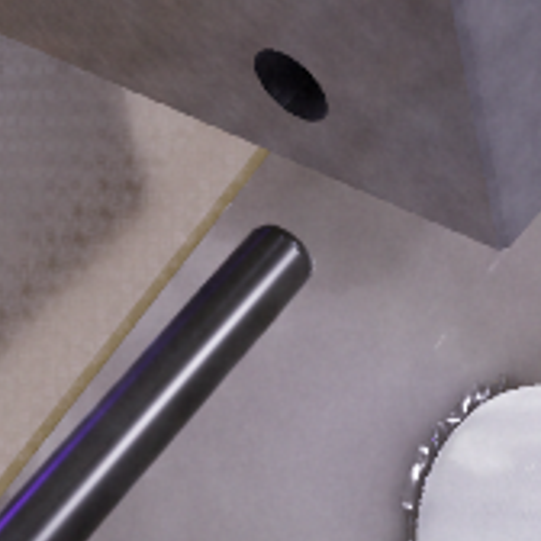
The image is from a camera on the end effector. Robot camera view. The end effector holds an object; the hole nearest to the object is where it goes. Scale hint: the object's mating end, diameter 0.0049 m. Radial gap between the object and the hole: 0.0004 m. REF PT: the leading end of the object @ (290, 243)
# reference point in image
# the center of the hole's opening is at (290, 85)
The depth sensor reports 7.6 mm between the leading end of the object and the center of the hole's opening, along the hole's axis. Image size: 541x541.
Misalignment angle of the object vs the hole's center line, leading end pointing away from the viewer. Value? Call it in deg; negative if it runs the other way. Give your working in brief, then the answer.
Leading end at (290, 243)
20 mm back along its center line: (75, 490)
If it were straight, that would be at (69, 483)
The difference has a component of 1.2 px away from the viewer
At about 4.12 px/mm, that's 1.2 / 4.12 = 0.3 mm
Its rear end leans asin(0.3 / 20) = 1° that way, so its leading end points toward the viewer
Answer: -1
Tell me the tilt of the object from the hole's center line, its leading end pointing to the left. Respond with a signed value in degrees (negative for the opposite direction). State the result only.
1
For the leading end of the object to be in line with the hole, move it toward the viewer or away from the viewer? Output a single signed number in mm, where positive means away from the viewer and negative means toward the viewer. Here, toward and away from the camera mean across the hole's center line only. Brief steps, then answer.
Leading end at (290, 243), hole at (290, 85)
Gap along the axis ≈ 7.6 mm
Pushed straight in, it lands at (368, 159)
Its miss has a component of 0.3 px away from the viewer
Scale that way ≈ 7.84 px/mm
Offset = 0.3 / 7.84 = 0.0 mm
Answer: 0.0
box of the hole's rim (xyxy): [254, 49, 327, 121]
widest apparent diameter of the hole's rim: 93 px
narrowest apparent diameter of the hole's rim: 44 px
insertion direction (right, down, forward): [0.66, -0.70, 0.28]
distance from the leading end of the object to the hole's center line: 6.5 mm
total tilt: 2°
